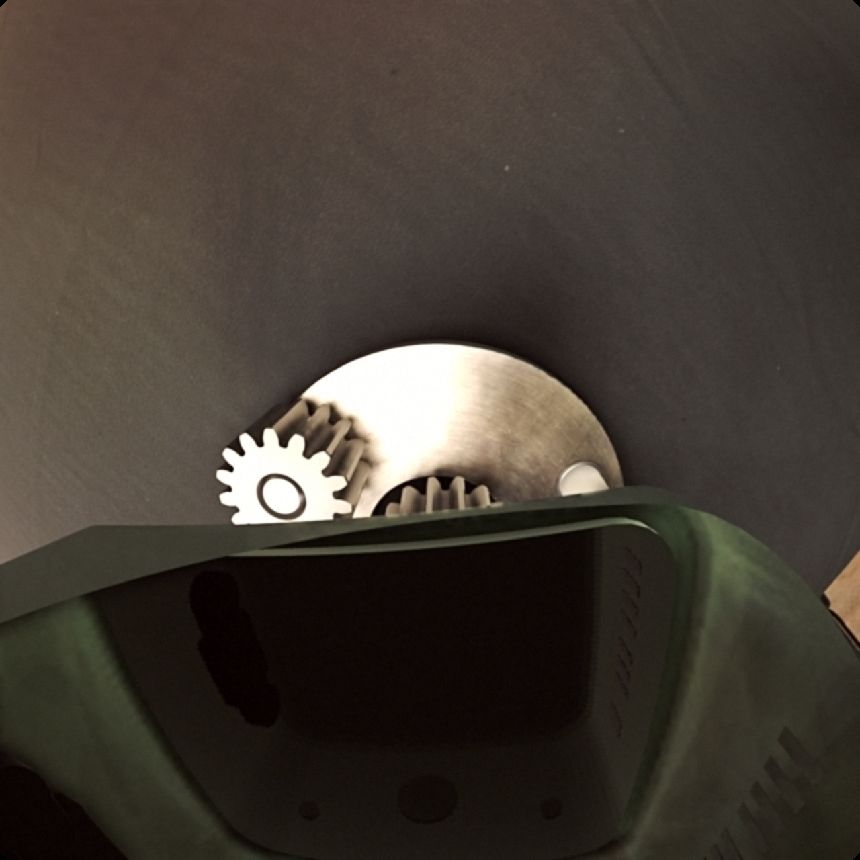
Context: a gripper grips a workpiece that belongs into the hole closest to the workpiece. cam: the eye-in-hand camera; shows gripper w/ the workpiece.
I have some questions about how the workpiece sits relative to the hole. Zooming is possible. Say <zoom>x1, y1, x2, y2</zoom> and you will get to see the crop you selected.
<zoom>300, 340, 570, 610</zoom>
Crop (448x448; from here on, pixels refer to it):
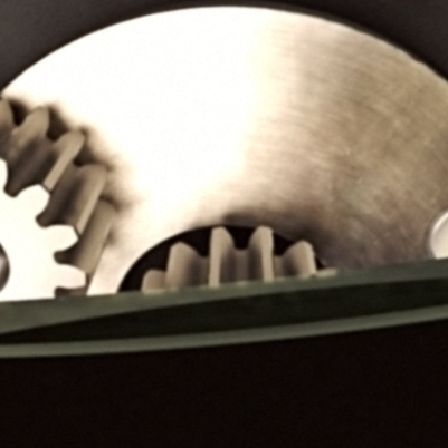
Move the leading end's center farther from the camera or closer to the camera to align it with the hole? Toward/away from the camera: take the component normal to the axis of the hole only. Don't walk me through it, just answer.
farther
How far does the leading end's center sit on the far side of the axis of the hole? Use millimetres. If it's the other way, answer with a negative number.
-9
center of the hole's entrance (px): (229, 328)
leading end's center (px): (242, 317)
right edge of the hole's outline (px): (346, 331)
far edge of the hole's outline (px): (226, 413)
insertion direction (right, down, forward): [0.05, -0.37, 0.93]
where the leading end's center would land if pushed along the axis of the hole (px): (242, 295)
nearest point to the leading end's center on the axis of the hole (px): (228, 350)
